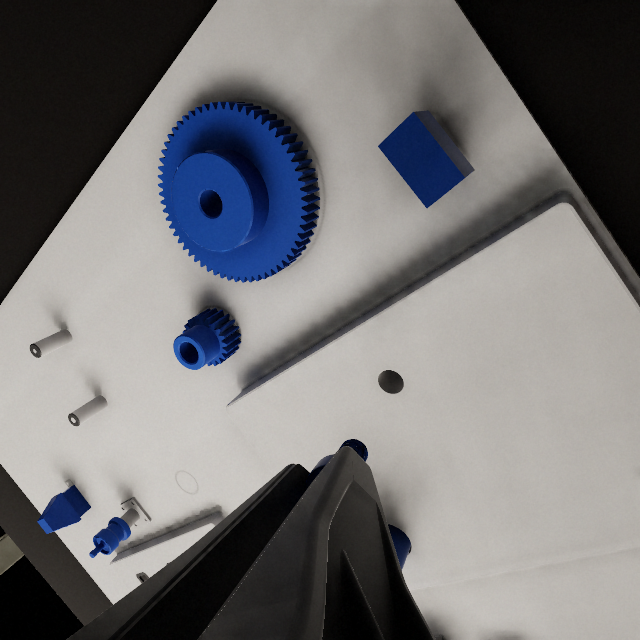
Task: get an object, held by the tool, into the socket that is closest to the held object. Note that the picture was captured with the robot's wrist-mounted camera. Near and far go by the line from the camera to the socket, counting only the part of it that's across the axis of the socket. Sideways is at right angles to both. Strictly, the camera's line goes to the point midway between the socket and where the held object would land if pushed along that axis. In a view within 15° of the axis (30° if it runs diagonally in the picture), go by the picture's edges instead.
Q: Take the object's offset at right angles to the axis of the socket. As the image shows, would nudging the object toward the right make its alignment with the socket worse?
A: Yes

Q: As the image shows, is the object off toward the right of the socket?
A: Yes

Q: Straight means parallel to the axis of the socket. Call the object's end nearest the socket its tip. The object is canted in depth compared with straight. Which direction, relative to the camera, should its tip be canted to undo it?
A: Toward the camera

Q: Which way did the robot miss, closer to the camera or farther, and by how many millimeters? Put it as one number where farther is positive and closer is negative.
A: +3 mm
